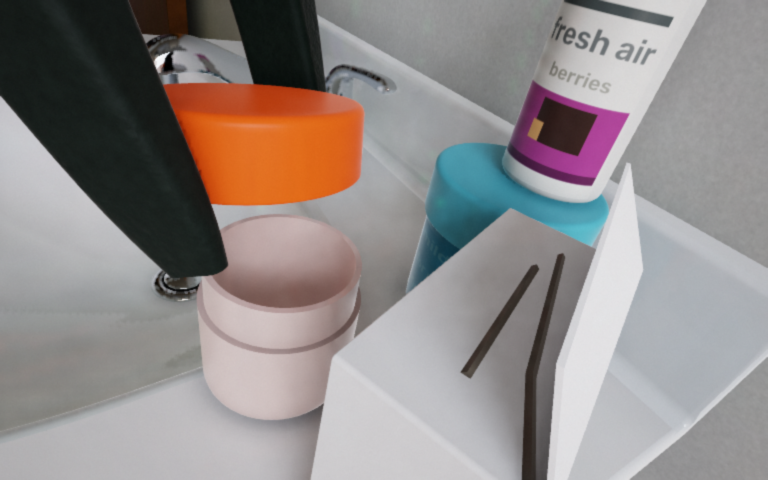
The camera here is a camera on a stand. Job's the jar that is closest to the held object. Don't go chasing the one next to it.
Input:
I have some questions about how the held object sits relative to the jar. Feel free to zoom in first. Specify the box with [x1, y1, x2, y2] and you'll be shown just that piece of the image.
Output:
[90, 40, 480, 430]
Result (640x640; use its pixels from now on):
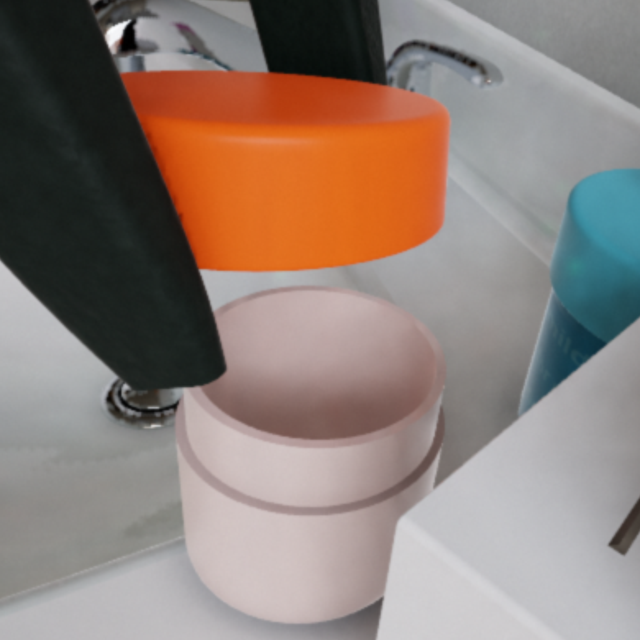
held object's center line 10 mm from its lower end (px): [266, 145]
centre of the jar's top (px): [320, 355]
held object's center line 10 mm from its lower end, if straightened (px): [270, 149]
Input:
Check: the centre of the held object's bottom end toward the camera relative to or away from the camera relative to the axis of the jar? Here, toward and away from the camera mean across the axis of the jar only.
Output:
toward
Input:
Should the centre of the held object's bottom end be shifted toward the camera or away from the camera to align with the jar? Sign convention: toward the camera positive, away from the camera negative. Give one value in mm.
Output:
-7.3
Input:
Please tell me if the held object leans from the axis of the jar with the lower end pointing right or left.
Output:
right
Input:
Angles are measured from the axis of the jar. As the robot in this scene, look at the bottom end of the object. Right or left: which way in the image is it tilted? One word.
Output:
right
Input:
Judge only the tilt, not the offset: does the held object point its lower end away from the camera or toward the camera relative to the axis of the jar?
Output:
toward
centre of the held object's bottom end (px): [269, 209]
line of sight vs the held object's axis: 74 degrees
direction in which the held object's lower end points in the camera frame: [-0.08, 0.90, 0.43]
